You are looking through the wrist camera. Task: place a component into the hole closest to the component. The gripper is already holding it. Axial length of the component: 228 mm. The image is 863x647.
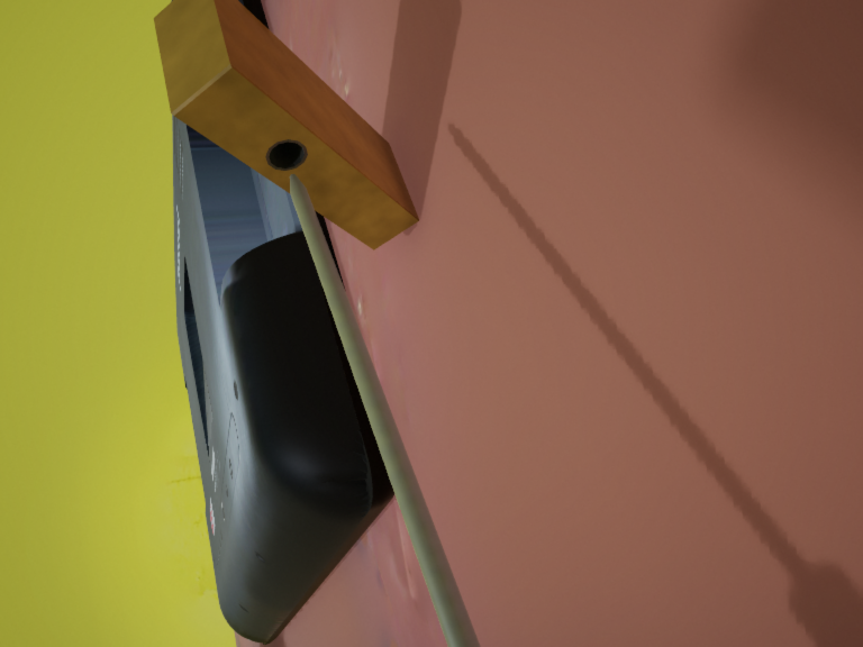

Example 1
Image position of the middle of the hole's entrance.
[286, 155]
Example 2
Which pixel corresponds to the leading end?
[292, 176]
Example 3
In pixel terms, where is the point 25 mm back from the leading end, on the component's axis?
[314, 236]
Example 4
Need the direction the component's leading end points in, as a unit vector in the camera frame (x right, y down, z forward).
[-0.33, -0.69, 0.64]
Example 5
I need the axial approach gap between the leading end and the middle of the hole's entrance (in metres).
0.009
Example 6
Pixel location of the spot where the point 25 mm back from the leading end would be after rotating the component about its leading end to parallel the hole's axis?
[315, 254]
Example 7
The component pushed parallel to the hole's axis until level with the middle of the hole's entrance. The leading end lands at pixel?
[285, 150]
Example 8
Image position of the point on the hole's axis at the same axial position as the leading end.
[294, 181]
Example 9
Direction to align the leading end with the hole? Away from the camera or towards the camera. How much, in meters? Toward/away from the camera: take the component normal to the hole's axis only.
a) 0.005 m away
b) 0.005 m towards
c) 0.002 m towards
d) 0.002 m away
d
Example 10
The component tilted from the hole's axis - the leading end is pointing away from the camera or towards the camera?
away
